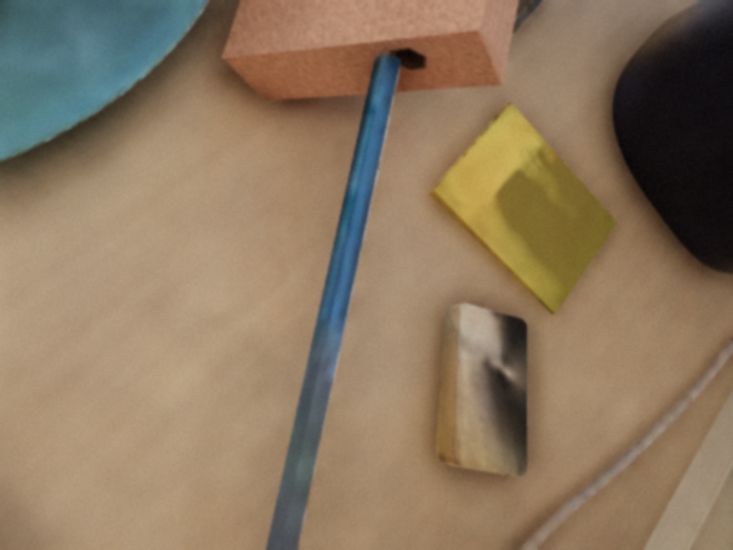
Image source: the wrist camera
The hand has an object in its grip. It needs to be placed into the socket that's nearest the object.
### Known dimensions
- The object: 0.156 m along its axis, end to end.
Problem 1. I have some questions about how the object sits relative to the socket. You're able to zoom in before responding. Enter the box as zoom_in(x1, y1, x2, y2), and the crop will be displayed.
zoom_in(310, 20, 460, 170)
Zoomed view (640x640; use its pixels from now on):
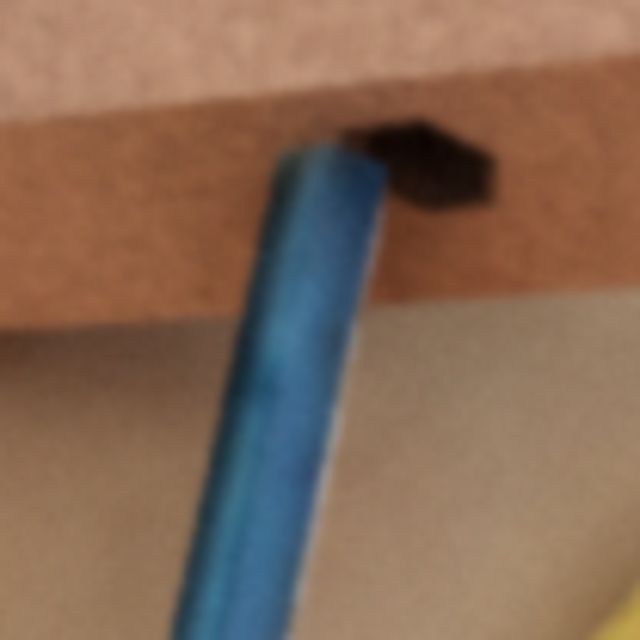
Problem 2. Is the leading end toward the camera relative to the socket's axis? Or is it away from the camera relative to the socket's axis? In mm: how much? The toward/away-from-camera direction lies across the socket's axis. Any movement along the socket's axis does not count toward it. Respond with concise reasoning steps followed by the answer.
Leading end at [338, 169], socket at [424, 166]
Gap along the axis ≈ 0.4 mm
Pushed straight in, it lands at [339, 163]
Its miss has a component of 17.8 px away from the camera
Scale that way ≈ 9.46 px/mm
Offset = 17.8 / 9.46 = 1.9 mm
So: Away, 1.9 mm
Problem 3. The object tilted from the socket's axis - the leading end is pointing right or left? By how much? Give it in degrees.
Left, 1°
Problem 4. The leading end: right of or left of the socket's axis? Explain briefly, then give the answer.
Leading end at [338, 169], socket at [424, 166]
Gap along the axis ≈ 0.4 mm
Pushed straight in, it lands at [339, 163]
Its miss has a component of 82.8 px left
Scale that way ≈ 16.07 px/mm
Offset = 82.8 / 16.07 = 5.2 mm
So: Left
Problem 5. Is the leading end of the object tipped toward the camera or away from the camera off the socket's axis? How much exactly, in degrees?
Toward, 3°
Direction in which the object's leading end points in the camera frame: [0.20, -0.96, 0.20]
